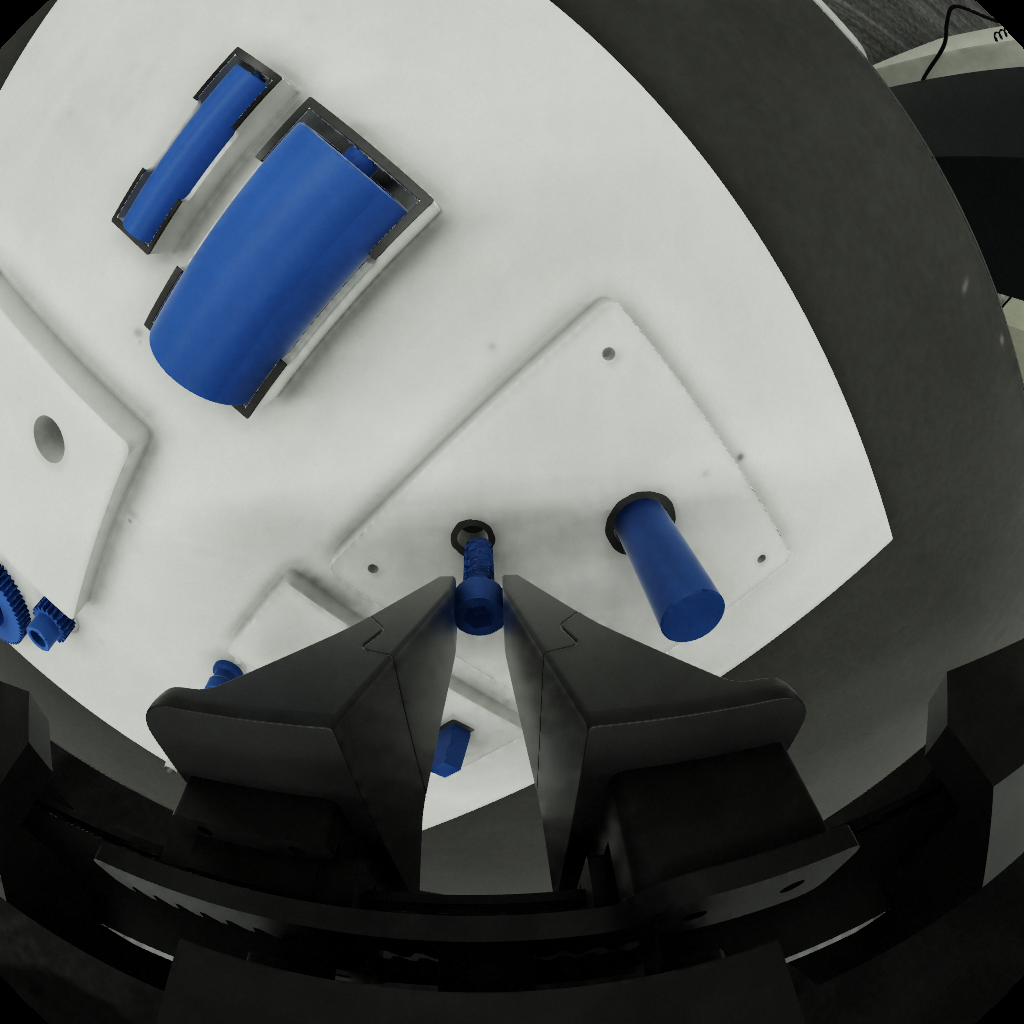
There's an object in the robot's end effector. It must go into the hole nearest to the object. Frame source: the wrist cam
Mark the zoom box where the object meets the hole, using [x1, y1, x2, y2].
[420, 490, 570, 640]
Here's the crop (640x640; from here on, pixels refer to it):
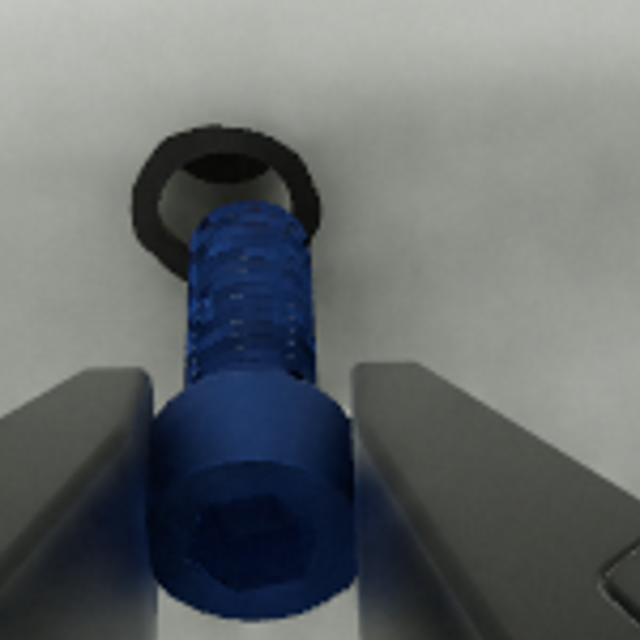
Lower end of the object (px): [249, 250]
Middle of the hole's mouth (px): [225, 208]
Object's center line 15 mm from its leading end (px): [251, 394]
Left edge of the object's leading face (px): [188, 250]
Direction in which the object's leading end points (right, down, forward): [-0.06, -0.52, 0.85]
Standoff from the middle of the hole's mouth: 2 mm
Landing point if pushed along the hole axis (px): [249, 234]
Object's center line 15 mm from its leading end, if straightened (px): [252, 390]
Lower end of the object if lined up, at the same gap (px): [225, 224]
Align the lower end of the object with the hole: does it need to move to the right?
No
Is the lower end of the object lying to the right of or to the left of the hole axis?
Right
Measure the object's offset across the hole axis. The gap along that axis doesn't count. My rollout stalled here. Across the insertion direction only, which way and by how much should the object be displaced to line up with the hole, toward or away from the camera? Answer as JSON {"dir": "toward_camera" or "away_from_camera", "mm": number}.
{"dir": "toward_camera", "mm": 2}
